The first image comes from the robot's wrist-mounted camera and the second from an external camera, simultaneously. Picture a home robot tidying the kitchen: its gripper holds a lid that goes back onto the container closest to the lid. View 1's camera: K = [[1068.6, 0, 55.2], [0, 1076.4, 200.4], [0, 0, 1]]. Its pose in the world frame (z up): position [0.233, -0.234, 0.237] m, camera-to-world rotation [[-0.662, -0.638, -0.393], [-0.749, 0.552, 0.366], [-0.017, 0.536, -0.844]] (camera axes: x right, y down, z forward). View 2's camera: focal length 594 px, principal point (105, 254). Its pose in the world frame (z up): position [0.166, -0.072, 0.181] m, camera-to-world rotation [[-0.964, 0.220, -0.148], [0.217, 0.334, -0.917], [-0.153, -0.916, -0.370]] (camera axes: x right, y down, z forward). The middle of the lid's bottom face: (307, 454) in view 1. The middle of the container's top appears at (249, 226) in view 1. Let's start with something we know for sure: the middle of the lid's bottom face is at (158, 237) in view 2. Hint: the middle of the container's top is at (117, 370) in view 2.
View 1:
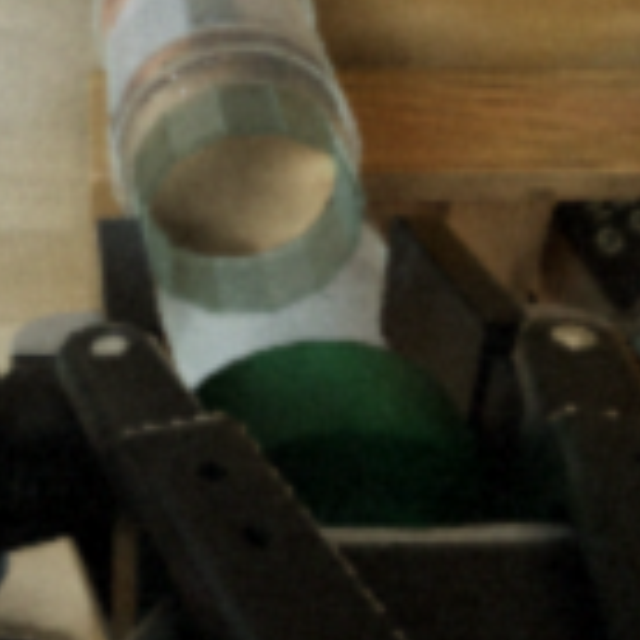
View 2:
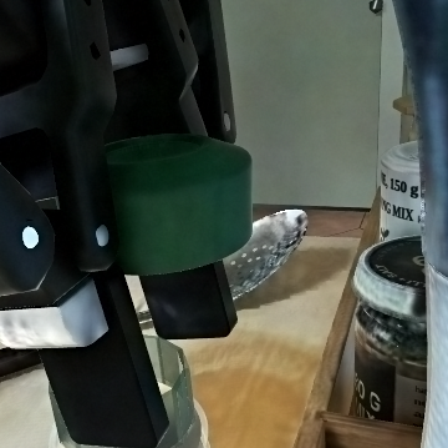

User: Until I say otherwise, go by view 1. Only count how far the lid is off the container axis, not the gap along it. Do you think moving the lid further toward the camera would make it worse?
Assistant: No
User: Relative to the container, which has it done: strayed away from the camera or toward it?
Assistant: away
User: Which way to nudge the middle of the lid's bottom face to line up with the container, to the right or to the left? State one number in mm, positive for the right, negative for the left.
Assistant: 0
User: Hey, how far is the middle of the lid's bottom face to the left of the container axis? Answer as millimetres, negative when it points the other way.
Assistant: 0
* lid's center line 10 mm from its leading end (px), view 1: (322, 515)
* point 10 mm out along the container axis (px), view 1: (259, 265)
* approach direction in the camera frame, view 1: [0.02, -0.54, 0.84]
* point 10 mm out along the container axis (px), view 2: (111, 334)
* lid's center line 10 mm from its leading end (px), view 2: (153, 192)
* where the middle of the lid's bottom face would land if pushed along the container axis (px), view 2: (175, 368)
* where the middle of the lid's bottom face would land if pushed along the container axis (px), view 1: (268, 297)
